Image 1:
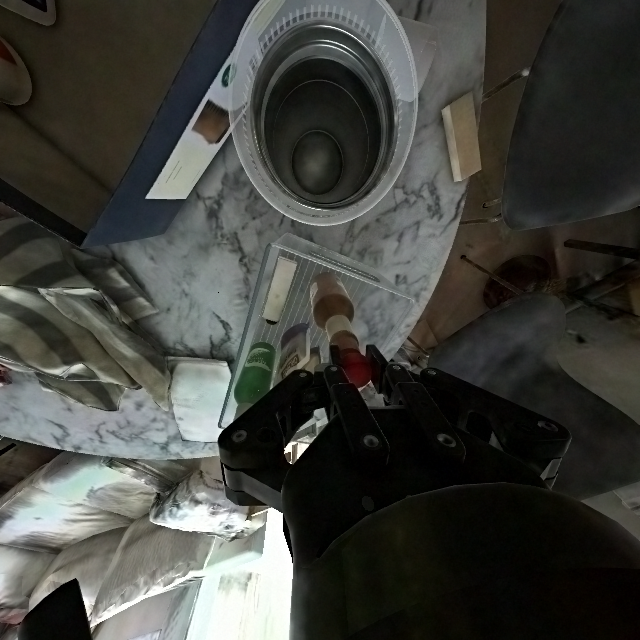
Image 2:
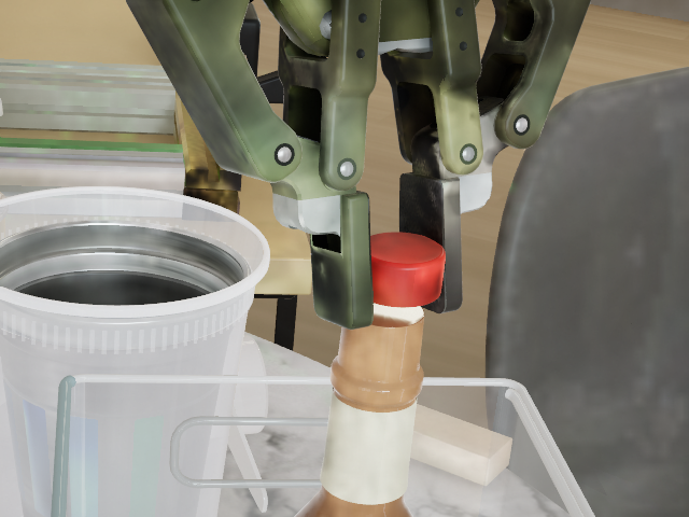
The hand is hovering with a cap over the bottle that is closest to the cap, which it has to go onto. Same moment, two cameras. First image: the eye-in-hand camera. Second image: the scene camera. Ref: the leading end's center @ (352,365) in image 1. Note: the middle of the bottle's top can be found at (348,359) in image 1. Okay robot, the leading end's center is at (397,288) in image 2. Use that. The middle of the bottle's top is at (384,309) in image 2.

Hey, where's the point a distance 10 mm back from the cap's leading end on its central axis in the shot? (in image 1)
(355,374)
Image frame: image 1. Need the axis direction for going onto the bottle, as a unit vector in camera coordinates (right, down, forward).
[-0.06, -0.47, 0.88]
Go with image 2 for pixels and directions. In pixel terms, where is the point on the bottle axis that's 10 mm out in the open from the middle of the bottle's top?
(388,276)
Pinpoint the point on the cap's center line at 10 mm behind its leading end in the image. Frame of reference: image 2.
(399,255)
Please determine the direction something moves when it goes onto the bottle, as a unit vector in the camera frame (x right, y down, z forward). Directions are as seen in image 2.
[-0.09, 0.92, 0.39]
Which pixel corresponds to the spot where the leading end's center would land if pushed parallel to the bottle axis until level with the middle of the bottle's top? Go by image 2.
(394,310)
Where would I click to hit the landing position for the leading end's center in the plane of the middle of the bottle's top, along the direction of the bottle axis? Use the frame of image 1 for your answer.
(351,360)
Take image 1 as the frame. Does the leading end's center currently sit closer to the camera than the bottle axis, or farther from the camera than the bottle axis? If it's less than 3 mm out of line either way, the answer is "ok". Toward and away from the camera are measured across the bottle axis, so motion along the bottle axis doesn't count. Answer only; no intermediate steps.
ok
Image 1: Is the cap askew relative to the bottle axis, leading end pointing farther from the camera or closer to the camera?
Farther
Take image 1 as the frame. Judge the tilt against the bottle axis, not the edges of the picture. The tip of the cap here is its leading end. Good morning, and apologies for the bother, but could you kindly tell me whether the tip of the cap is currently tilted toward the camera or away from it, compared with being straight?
Away
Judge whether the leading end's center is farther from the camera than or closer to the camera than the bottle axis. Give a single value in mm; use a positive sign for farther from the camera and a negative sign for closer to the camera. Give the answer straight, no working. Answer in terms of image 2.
0
